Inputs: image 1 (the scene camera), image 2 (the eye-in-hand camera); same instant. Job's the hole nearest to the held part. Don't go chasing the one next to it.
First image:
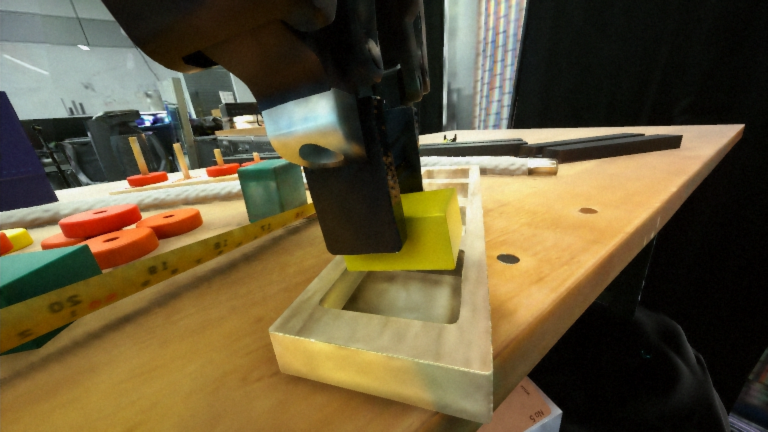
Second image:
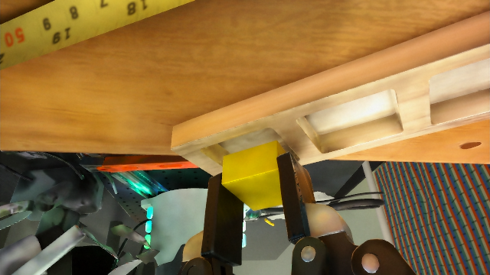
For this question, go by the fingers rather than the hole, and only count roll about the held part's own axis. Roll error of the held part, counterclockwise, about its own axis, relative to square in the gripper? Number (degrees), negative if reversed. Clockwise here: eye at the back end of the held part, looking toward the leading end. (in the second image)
-1

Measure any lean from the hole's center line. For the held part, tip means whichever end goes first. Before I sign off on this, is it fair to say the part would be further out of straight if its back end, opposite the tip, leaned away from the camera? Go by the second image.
No

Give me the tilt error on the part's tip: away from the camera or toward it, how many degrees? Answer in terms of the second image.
Away from the camera, 8°

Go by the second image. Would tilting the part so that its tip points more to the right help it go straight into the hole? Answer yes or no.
no

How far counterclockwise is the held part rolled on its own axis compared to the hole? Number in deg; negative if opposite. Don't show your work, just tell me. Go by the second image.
-1

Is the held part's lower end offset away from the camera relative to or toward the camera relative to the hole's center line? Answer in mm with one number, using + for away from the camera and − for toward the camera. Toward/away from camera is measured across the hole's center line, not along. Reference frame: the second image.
-0.4
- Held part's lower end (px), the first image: (409, 249)
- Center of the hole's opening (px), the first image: (399, 274)
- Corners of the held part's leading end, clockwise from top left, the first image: (378, 236), (463, 230), (455, 270), (347, 272)
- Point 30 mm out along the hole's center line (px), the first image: (392, 182)
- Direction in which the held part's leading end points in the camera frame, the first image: [0.20, 0.94, 0.27]
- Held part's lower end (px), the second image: (264, 164)
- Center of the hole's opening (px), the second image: (251, 154)
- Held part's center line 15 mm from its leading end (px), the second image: (265, 191)
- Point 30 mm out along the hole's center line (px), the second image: (254, 212)
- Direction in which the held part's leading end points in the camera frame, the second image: [0.00, -0.79, 0.61]
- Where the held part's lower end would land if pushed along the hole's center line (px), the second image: (263, 153)
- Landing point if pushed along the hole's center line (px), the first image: (410, 266)
